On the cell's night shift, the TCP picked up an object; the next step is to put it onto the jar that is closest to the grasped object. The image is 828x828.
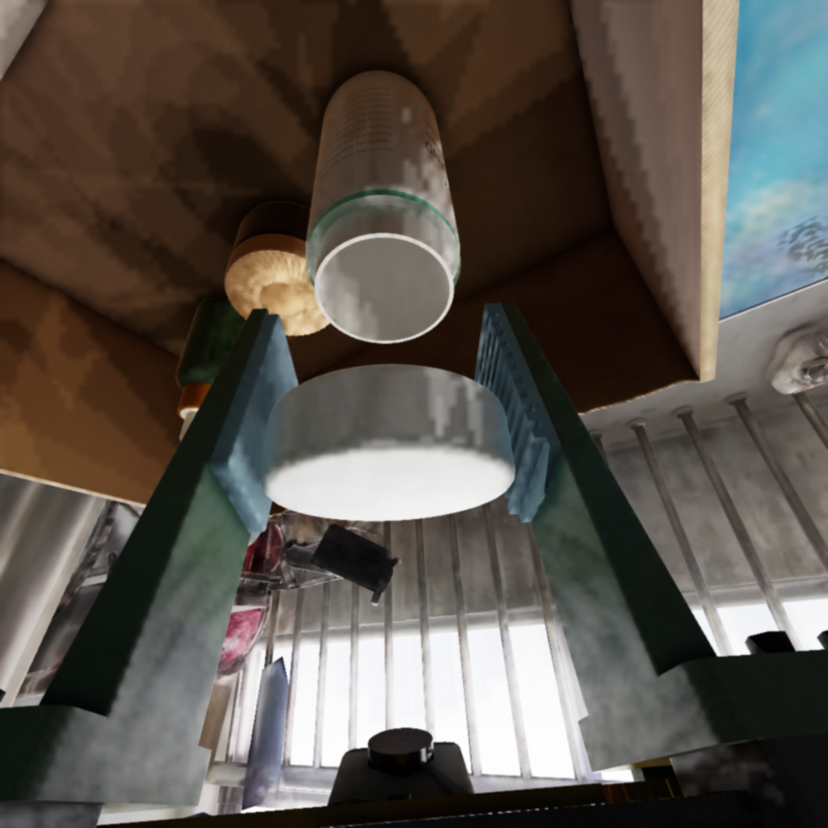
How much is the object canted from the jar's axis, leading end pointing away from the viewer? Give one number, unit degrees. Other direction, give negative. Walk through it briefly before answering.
Leading end at (389, 426)
10 mm back along its center line: (390, 468)
If it were straight, that would be at (390, 467)
The difference has a component of 1.6 px away from the viewer
At about 1.98 px/mm, that's 1.6 / 1.98 = 0.8 mm
Its tail end leans asin(0.8 / 10) = 5° that way, so its leading end points toward the viewer
Answer: -5
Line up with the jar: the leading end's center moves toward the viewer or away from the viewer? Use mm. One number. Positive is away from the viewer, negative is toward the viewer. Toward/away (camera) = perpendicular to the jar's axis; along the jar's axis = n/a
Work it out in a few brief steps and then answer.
Leading end at (389, 426), jar at (385, 296)
Gap along the axis ≈ 52.0 mm
Pushed straight on, it lands at (385, 272)
Its miss has a component of 24.1 px toward the viewer
Scale that way ≈ 2.68 px/mm
Offset = 24.1 / 2.68 = 9.0 mm
Answer: 9.0
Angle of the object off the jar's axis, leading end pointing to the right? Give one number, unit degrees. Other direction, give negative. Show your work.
Leading end at (389, 426)
10 mm back along its center line: (390, 468)
If it were straight, that would be at (390, 467)
The difference has a component of 0.0 px to the right
At about 4.77 px/mm, that's 0.0 / 4.77 = 0.0 mm
Its tail end leans asin(0.0 / 10) = 0° that way
Answer: 0
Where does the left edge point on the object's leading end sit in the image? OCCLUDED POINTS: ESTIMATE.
(273, 429)
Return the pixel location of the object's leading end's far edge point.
(390, 465)
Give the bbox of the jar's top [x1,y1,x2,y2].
[313, 232, 454, 343]
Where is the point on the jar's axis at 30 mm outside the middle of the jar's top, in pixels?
(387, 372)
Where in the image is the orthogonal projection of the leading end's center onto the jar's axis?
(388, 444)
